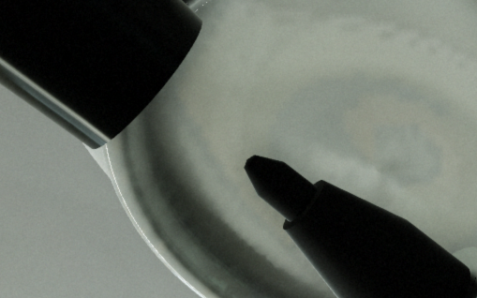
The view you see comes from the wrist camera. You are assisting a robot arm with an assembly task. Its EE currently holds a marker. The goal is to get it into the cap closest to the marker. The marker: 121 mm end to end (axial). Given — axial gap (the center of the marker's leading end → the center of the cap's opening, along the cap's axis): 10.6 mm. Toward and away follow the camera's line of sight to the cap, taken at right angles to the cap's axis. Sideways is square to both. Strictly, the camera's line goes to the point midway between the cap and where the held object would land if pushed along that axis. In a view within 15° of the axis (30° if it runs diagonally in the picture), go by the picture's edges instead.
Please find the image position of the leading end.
(246, 159)
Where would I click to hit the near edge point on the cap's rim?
(156, 91)
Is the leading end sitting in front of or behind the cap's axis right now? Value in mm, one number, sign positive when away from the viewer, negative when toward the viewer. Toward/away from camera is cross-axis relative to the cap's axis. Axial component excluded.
-4.0
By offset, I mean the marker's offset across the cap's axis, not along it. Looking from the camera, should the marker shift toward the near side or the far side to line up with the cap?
Far side
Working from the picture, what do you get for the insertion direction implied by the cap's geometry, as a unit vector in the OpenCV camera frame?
[-0.66, -0.57, -0.49]
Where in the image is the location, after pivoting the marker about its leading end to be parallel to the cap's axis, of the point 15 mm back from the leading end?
(361, 254)
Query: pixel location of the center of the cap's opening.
(145, 82)
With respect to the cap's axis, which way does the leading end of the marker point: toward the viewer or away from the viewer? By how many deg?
7° away
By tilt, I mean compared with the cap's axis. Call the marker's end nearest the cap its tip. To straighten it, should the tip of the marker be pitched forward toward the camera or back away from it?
The tip should be pitched forward toward the camera.
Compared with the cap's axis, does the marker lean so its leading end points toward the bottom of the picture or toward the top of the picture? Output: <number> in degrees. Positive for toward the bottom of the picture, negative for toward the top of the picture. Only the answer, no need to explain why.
1
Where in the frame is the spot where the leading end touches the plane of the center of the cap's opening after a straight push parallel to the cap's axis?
(155, 83)
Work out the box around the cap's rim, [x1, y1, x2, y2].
[97, 26, 194, 140]
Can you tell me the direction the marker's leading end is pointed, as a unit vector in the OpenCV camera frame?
[-0.71, -0.58, -0.39]
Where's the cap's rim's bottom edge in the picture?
(97, 139)
